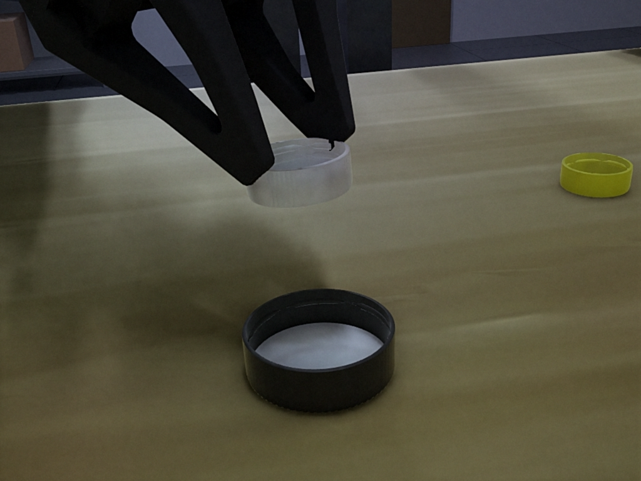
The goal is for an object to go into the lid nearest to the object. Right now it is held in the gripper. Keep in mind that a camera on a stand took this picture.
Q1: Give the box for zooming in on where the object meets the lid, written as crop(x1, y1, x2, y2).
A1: crop(150, 40, 530, 420)
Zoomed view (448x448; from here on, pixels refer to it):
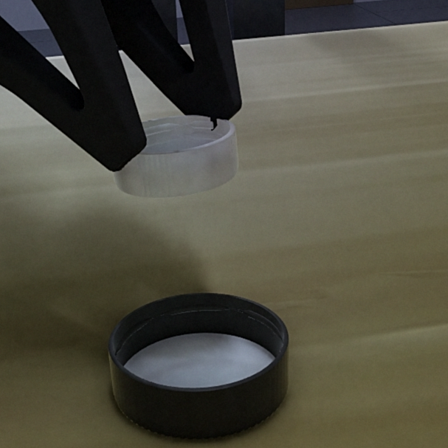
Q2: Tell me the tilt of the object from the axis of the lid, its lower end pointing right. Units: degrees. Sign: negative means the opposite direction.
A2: 3
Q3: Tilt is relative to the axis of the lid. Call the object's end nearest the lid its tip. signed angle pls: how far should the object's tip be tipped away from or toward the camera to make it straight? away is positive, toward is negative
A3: +2°
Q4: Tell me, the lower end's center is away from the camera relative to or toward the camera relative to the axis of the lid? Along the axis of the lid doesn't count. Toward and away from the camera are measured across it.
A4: Away
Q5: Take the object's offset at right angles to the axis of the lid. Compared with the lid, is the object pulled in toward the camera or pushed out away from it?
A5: Pushed out
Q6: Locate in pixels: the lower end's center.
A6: (176, 176)
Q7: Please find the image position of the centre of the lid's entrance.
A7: (198, 336)
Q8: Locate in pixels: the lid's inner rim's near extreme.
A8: (201, 387)
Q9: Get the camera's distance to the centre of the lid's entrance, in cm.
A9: 20.2 cm
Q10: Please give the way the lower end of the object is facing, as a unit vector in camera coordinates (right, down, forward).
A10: [0.10, 0.91, 0.40]
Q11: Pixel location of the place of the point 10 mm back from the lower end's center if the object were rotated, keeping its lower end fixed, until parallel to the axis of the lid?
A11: (174, 137)
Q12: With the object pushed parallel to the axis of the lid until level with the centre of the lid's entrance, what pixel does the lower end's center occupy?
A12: (184, 299)
